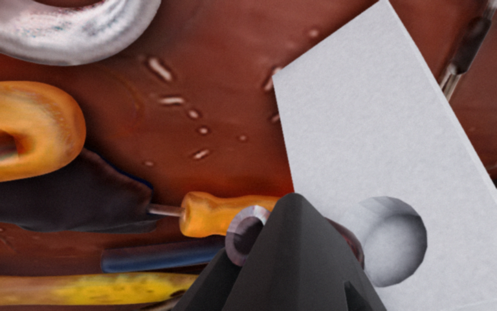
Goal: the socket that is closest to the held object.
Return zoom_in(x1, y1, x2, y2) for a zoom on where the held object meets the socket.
zoom_in(180, 41, 450, 311)
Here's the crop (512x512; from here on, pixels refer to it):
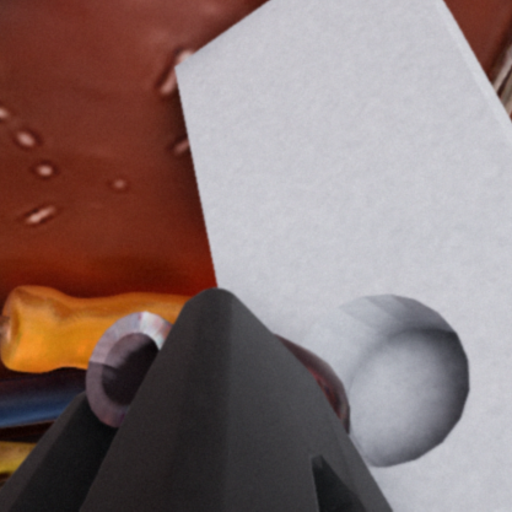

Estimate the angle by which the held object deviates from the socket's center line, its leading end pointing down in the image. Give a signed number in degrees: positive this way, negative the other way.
1.3

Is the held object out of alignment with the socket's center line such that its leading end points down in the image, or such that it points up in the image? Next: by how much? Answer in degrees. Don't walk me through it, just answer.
Down, 1.3°

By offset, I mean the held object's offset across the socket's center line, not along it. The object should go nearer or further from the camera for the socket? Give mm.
Nearer, 5.8 mm.

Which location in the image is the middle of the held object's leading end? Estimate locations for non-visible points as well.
[281, 421]

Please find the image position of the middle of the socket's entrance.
[372, 377]

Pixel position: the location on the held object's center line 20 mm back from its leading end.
[167, 379]

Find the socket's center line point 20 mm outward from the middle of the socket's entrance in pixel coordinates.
[273, 328]

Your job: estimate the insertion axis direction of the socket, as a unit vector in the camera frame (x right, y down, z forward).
[0.66, 0.37, 0.66]

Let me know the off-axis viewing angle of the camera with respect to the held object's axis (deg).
30.2°

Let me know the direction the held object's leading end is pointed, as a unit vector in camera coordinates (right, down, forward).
[0.64, 0.38, 0.66]

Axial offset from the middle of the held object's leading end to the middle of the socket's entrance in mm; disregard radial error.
4.3 mm

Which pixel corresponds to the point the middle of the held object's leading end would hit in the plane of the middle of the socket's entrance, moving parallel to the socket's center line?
[301, 428]

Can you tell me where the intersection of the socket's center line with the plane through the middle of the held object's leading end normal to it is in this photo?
[354, 369]
